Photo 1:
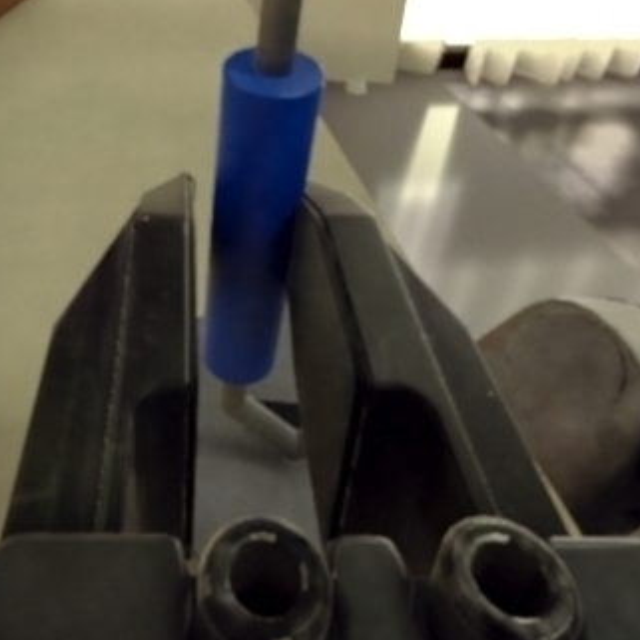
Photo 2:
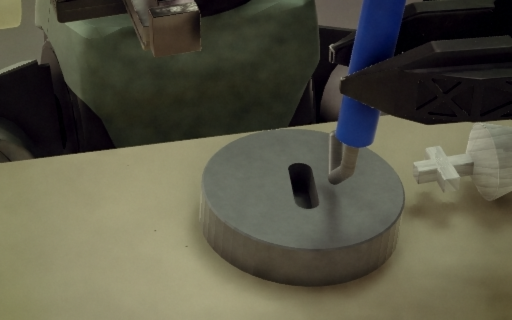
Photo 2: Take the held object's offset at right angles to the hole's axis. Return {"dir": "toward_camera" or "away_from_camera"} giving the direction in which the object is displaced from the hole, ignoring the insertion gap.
{"dir": "toward_camera"}

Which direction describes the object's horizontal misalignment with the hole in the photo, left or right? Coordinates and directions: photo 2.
Right

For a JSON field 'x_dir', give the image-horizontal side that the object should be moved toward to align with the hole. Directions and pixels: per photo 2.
left

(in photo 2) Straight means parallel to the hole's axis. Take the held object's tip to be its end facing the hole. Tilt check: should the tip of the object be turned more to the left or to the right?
right

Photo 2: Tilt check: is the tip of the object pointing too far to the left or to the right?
left

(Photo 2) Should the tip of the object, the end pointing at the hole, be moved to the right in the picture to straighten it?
Yes
